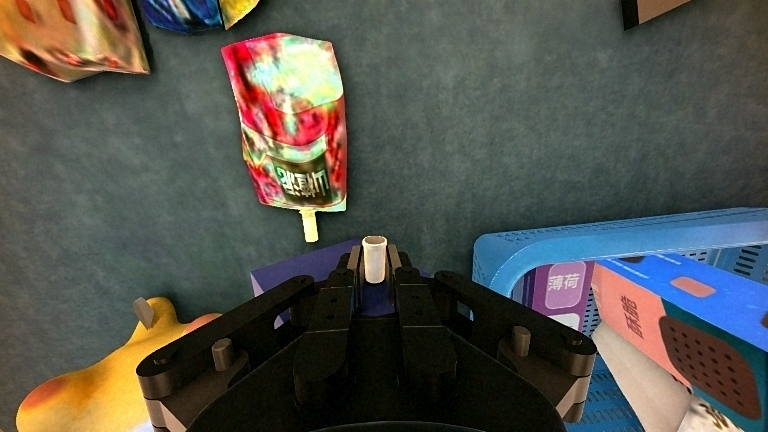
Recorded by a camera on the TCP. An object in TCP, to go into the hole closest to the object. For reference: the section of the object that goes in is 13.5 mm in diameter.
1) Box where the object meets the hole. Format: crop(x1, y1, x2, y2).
crop(330, 220, 430, 320)
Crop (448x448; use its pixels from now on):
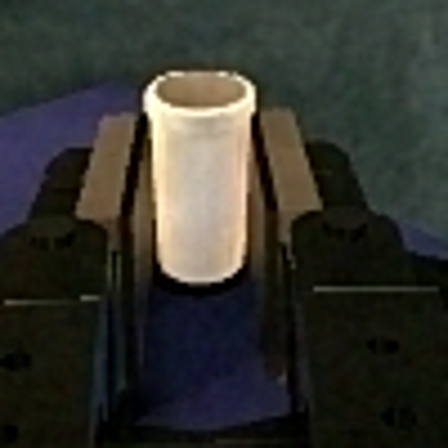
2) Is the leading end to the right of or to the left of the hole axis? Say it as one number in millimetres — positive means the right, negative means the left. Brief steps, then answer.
Leading end at (201, 260), hole at (198, 268)
Gap along the axis ≈ 4.7 mm
Pushed straight in, it lands at (201, 288)
Its miss has a component of 3.1 px to the right
Scale that way ≈ 6.61 px/mm
Offset = 3.1 / 6.61 = 0.5 mm
So: 0.5
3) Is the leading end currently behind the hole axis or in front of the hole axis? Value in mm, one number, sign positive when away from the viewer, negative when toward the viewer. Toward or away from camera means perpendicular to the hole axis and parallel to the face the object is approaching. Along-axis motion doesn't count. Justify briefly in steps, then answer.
Leading end at (201, 260), hole at (198, 268)
Gap along the axis ≈ 4.7 mm
Pushed straight in, it lands at (201, 288)
Its miss has a component of 19.9 px toward the viewer
Scale that way ≈ 3.72 px/mm
Offset = 19.9 / 3.72 = 5.3 mm
So: -5.3
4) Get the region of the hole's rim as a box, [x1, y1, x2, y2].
[148, 242, 247, 297]
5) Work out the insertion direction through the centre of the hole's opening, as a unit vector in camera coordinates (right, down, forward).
[0.01, 0.96, 0.30]
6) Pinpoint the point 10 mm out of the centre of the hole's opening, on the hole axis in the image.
(196, 210)
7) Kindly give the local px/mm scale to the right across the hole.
6.5
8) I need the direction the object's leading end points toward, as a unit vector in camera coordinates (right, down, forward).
[-0.01, 0.95, 0.32]
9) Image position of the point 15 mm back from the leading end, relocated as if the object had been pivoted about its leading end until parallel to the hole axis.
(198, 168)
